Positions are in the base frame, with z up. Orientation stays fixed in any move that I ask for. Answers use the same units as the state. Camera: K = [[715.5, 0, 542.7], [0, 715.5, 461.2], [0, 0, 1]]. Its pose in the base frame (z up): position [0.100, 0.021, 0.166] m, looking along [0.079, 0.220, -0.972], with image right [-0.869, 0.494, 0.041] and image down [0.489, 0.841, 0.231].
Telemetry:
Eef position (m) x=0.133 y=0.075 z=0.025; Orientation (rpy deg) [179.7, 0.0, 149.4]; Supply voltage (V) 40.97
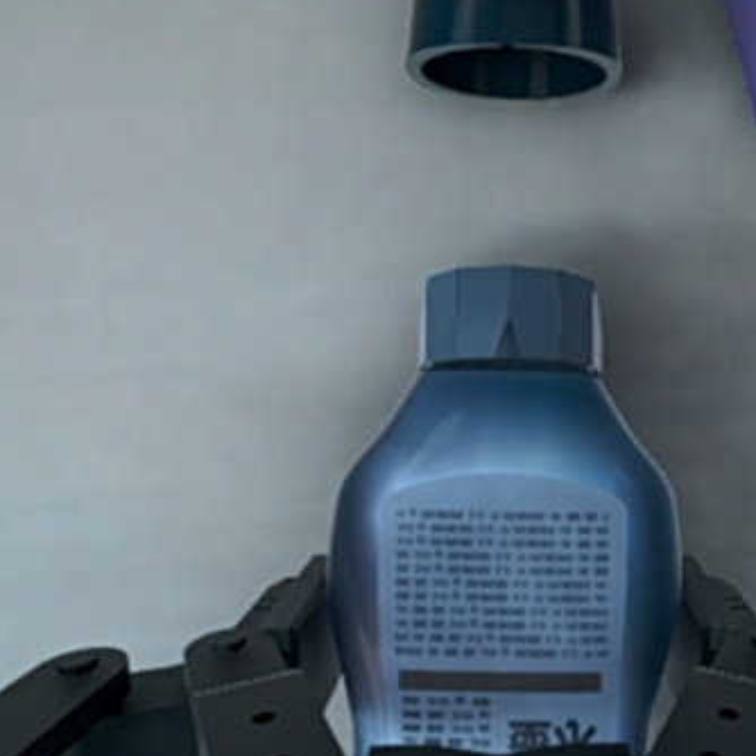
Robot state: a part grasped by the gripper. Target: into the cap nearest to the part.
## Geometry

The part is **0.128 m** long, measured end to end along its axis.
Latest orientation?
[179.7, 0.0, 149.4]
